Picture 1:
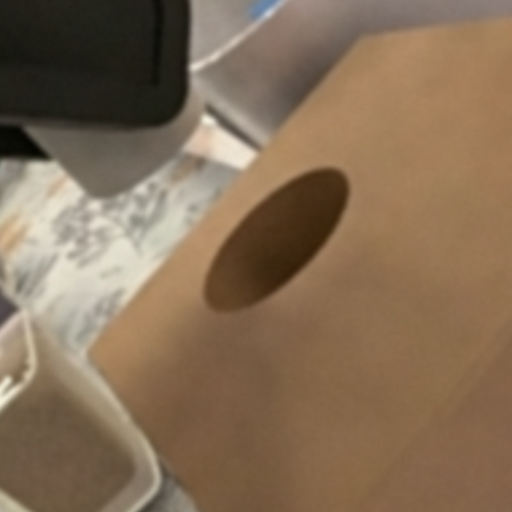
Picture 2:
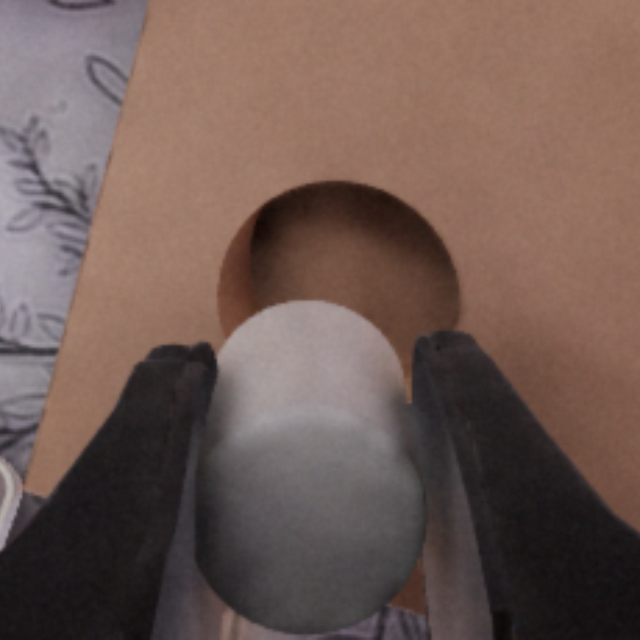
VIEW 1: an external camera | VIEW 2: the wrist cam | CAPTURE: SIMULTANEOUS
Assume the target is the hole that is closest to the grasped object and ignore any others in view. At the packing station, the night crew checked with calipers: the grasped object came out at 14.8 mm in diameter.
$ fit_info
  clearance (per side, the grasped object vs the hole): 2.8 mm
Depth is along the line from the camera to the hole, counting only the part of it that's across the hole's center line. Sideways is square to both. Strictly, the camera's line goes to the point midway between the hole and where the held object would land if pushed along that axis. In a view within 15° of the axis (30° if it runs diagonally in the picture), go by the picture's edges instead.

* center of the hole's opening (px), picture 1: [273, 237]
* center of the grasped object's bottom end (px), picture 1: [144, 146]
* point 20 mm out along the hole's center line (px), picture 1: [141, 105]
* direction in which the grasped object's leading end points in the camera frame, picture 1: [0.59, 0.65, 0.49]
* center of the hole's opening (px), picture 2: [338, 301]
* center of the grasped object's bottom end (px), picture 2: [307, 396]
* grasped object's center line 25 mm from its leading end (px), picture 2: [307, 504]
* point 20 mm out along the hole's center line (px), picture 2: [299, 368]
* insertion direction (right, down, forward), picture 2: [0.13, -0.12, 0.98]
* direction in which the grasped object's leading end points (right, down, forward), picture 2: [-0.03, -0.10, 0.99]
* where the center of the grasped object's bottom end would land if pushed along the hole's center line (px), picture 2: [339, 336]
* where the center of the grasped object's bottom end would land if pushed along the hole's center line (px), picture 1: [259, 258]
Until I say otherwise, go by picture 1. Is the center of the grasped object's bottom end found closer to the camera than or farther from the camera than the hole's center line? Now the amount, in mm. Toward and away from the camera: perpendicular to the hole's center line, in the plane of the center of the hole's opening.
closer, 1.4 mm
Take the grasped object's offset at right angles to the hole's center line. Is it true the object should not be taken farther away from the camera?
No
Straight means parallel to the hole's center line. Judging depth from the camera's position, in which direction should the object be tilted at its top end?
Away from the camera's position
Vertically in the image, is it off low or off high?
Low
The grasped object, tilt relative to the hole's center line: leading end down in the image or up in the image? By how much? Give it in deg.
down, 5.0°
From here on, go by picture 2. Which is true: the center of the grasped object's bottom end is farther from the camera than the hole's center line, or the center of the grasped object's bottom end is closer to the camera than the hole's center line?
farther
